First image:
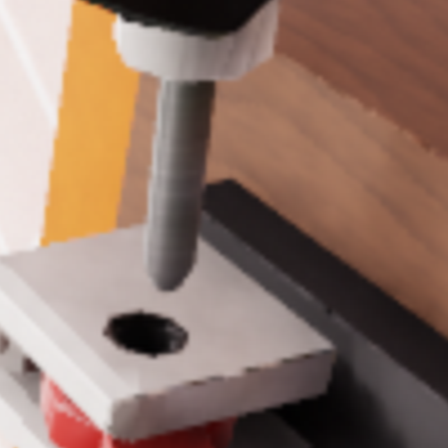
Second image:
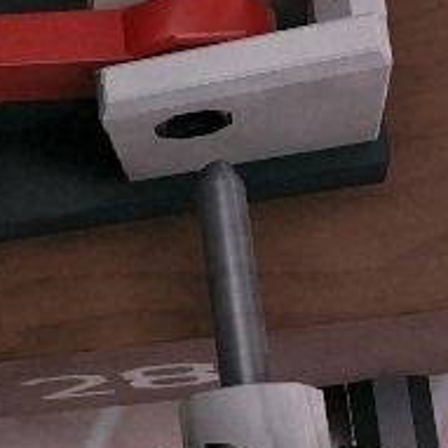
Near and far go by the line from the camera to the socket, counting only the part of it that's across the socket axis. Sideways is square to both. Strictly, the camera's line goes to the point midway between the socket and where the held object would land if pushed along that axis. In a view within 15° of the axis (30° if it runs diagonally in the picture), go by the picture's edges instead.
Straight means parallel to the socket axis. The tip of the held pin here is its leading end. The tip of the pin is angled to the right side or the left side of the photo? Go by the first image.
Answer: It is angled to the right side.

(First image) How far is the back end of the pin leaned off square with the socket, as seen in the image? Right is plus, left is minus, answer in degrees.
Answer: -4°

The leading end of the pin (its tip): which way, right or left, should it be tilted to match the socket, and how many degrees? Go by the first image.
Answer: Left, 4°

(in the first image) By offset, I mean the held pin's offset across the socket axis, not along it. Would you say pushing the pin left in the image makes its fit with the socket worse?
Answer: No

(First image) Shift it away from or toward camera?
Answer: Toward

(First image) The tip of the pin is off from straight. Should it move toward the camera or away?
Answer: toward
